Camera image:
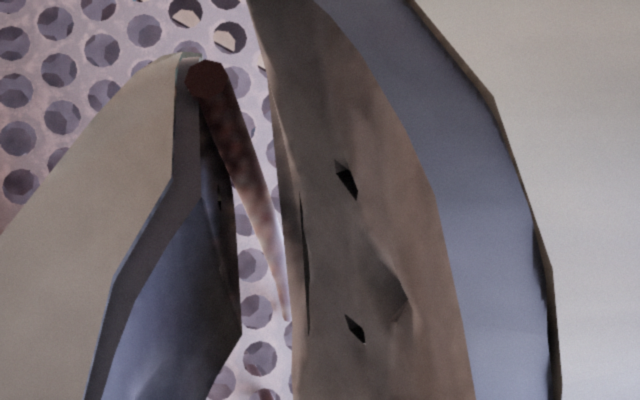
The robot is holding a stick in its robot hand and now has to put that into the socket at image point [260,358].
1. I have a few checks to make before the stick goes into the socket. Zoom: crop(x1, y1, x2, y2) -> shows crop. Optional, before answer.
crop(180, 200, 380, 400)
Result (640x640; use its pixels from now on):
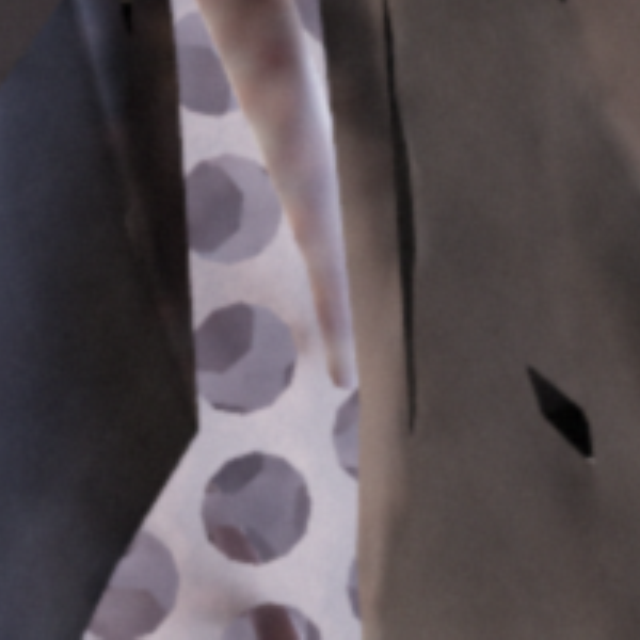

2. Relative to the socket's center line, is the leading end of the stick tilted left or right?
right

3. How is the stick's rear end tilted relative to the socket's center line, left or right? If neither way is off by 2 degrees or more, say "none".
left

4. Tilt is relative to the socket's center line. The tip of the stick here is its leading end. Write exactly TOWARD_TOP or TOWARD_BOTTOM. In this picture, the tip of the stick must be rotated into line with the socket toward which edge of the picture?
TOWARD_TOP

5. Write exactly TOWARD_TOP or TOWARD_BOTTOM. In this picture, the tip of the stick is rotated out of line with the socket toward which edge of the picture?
TOWARD_BOTTOM

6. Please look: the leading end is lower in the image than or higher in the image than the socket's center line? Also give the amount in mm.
higher, 10.1 mm

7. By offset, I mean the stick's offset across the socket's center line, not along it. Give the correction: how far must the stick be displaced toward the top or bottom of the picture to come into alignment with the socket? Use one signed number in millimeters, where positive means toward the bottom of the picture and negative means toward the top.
+10.1 mm
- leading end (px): x=349, y=370
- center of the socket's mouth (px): x=256, y=508
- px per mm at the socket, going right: 13.8
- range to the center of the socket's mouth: 17.0 cm
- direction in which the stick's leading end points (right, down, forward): [0.01, 0.30, 0.96]

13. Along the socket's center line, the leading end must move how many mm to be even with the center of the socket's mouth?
Unclear from nearly end-on: about 0 to 11 mm. A side view would help.
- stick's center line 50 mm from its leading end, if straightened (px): x=468, y=443
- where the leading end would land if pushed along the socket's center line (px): x=341, y=365
